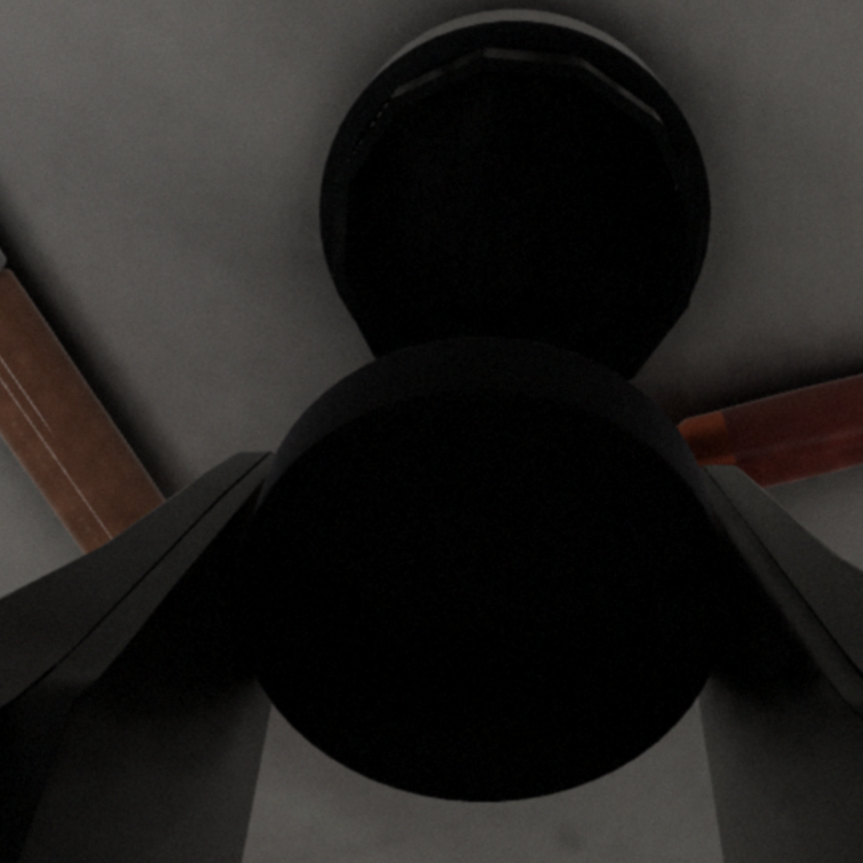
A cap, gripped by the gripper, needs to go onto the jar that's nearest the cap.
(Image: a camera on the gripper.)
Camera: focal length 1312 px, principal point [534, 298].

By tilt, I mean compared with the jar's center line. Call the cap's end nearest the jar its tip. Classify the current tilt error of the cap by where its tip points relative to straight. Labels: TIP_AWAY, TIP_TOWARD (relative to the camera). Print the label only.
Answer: TIP_TOWARD
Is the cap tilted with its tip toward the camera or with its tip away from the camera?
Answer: It's tilted 5.6° with its tip toward the camera.
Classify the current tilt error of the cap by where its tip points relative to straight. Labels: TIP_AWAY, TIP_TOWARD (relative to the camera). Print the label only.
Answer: TIP_TOWARD
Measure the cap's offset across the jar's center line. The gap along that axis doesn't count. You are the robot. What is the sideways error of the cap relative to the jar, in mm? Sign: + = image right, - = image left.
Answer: -2.2 mm
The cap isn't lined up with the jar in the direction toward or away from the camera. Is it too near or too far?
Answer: Too far
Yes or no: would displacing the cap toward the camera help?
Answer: Yes
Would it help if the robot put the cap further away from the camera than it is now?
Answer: No
